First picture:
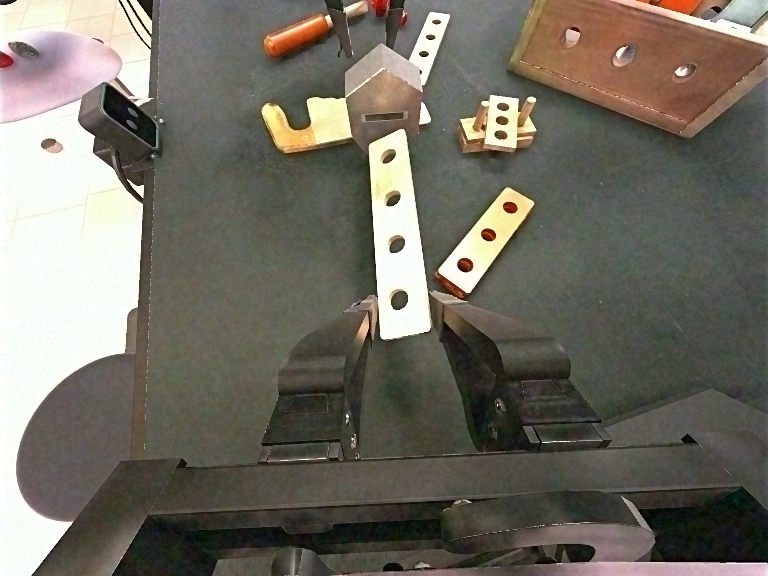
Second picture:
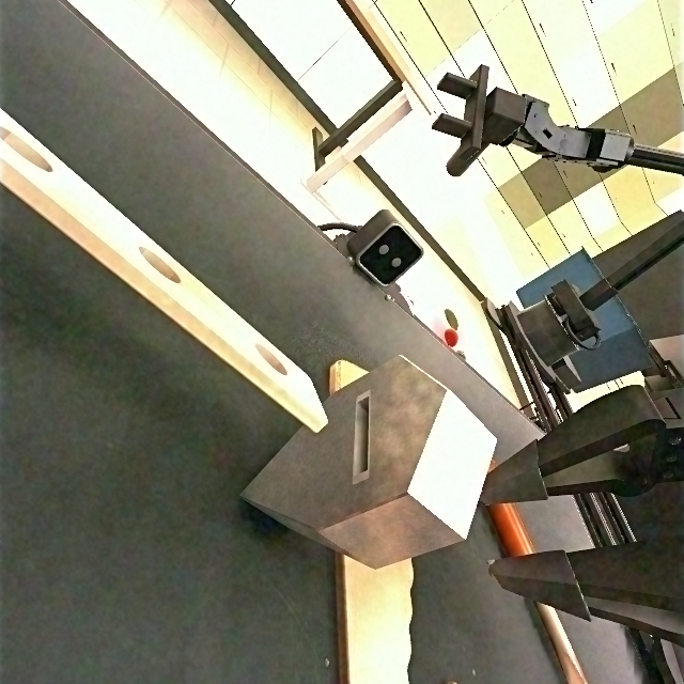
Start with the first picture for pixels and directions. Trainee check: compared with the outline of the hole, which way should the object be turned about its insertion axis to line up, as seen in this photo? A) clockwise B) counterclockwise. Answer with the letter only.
A

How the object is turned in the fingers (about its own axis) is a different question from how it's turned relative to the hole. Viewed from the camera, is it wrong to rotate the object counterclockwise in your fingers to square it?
Yes

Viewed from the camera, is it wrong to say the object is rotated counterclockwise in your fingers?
No

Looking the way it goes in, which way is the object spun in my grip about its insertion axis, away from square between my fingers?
Counterclockwise

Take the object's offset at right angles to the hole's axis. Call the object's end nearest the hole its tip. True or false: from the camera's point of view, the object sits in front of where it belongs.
False
